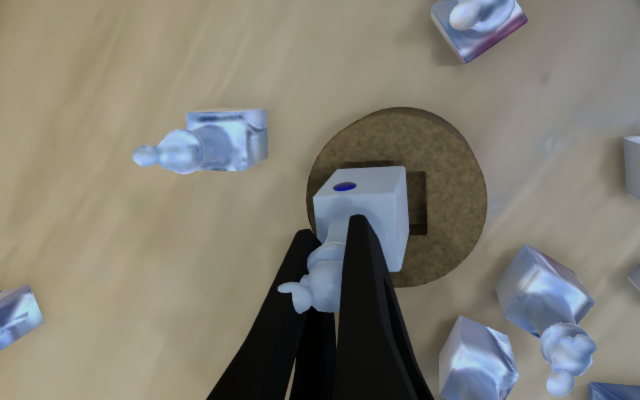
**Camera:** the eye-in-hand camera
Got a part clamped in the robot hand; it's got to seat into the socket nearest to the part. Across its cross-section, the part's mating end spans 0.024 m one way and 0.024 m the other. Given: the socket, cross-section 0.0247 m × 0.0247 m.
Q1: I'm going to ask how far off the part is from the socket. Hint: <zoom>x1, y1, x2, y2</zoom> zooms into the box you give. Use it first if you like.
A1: <zoom>230, 80, 500, 350</zoom>
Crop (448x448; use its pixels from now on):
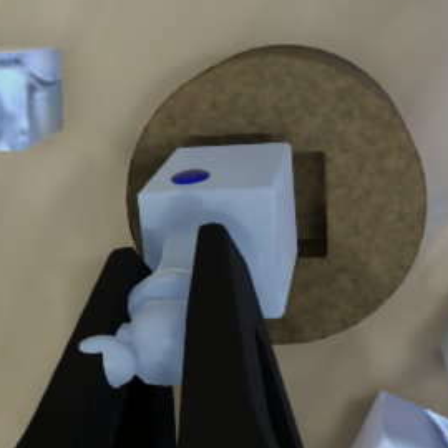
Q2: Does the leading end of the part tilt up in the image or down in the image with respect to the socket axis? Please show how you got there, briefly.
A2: Leading end at (236, 200)
50 mm back along its center line: (191, 294)
If it were straight, that would be at (198, 275)
The difference has a component of 20.5 px down in the image
At about 6.13 px/mm, that's 20.5 / 6.13 = 3.3 mm
Its back end leans asin(3.3 / 50) = 4° that way, so its leading end points up in the image
So: up
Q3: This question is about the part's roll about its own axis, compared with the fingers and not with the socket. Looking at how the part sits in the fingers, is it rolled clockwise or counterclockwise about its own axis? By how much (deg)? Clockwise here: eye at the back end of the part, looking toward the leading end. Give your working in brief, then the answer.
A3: Across its leading end, its midline runs from (181, 202) to (294, 198)
Square in the fingers, that would run from (182, 209) to (293, 190)
So it's rolled about 8° clockwise
So: clockwise, 8°
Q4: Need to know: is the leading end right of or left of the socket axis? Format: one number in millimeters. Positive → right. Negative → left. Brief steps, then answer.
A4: Leading end at (236, 200), socket at (270, 205)
Gap along the axis ≈ 15.8 mm
Pushed straight in, it lands at (244, 184)
Its miss has a component of 26.6 px left
Scale that way ≈ 4.42 px/mm
Offset = 26.6 / 4.42 = 6.0 mm
So: -6.0
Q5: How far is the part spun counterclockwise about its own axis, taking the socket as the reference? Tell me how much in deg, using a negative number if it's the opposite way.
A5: 1
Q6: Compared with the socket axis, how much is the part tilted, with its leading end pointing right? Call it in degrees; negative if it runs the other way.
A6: 1
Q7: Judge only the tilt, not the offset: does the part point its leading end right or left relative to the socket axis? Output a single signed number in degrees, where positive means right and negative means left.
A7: 1
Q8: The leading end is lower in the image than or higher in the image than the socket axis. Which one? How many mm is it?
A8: higher, 4.8 mm
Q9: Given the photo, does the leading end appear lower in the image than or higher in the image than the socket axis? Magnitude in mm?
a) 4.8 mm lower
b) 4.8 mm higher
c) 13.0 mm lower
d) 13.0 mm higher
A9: b
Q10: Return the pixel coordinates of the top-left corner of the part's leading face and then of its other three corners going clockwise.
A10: (175, 147), (290, 141), (298, 252), (186, 254)
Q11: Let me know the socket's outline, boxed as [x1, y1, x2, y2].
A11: [214, 150, 327, 258]
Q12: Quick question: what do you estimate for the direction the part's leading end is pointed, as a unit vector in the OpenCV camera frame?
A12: [0.24, -0.29, 0.93]
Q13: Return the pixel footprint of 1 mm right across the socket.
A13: 4.4
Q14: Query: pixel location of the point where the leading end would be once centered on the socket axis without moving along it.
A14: (264, 223)
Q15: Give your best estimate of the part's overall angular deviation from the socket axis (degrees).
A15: 4°
